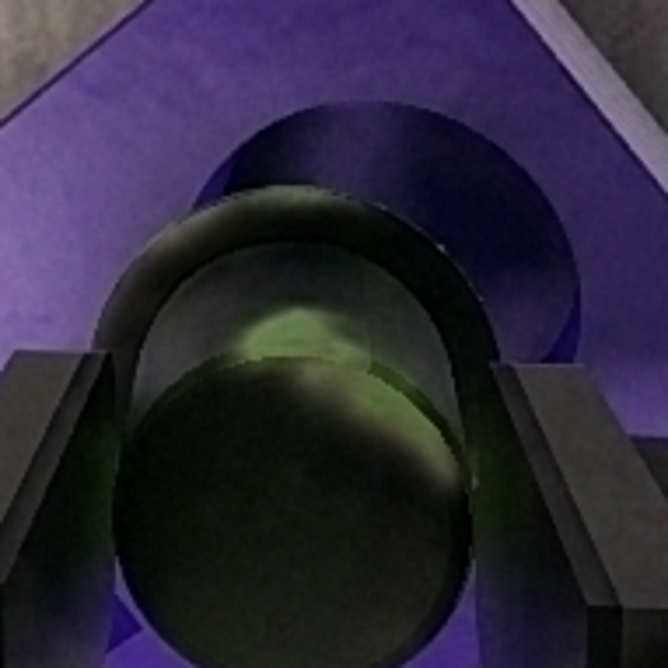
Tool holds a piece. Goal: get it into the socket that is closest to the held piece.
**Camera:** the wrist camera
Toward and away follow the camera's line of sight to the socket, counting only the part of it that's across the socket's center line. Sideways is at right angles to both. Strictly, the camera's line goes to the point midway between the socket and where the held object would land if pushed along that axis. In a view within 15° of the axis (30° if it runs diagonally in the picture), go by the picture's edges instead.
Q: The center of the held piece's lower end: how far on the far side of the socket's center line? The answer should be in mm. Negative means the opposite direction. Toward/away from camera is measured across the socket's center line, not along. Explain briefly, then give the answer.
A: Leading end at (293, 388), socket at (371, 300)
Gap along the axis ≈ 13.1 mm
Pushed straight in, it lands at (319, 335)
Its miss has a component of 54.8 px away from the camera
Scale that way ≈ 10.35 px/mm
Offset = 54.8 / 10.35 = 5.3 mm
So: 5.3
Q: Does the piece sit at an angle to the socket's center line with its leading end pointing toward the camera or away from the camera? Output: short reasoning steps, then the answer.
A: Leading end at (293, 388)
20 mm back along its center line: (293, 480)
If it were straight, that would be at (241, 494)
The difference has a component of 33.5 px toward the camera
At about 13.18 px/mm, that's 33.5 / 13.18 = 2.5 mm
Its tail end leans asin(2.5 / 20) = 7° that way, so its leading end points away from the camera
So: Away
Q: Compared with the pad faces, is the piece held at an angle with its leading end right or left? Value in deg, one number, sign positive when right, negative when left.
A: 0
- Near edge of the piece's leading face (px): (374, 201)
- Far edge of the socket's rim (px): (292, 470)
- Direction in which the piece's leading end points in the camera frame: [0.06, -0.07, 1.00]
